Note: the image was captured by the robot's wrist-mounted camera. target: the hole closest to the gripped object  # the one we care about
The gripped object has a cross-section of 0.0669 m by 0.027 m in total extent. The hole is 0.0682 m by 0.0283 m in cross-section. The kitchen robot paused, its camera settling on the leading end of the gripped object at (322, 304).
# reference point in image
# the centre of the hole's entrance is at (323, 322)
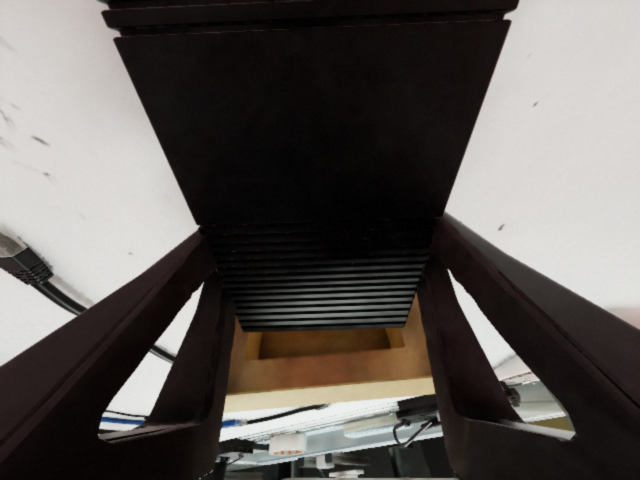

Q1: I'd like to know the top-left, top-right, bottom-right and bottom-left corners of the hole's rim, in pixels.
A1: (254, 302), (386, 291), (406, 347), (243, 361)
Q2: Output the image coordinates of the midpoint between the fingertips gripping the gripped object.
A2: (319, 219)
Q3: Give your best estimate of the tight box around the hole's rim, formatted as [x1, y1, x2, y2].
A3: [243, 291, 406, 361]
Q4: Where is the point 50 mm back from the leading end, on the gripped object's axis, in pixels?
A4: (318, 206)
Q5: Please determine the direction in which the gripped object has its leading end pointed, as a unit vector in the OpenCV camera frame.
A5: [0.03, 0.80, 0.60]
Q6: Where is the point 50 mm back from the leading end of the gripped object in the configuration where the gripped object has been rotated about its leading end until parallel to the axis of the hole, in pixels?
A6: (317, 211)
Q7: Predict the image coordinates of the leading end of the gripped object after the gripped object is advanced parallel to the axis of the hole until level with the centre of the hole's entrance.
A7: (323, 313)
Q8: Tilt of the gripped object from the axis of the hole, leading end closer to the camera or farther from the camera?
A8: closer
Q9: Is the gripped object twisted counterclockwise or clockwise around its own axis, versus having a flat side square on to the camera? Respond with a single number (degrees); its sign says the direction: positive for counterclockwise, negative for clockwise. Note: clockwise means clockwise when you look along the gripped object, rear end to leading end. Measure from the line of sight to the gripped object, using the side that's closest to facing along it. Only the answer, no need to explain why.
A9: -1
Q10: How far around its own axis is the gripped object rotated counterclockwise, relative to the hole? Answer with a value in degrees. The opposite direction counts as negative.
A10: -3
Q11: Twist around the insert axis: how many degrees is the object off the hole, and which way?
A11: 3°, clockwise
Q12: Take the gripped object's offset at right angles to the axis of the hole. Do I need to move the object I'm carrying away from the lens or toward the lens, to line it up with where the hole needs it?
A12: I need to move it toward the lens.
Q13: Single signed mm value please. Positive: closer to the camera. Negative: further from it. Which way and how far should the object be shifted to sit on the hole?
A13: 4.5
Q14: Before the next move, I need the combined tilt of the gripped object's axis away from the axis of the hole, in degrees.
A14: 3°
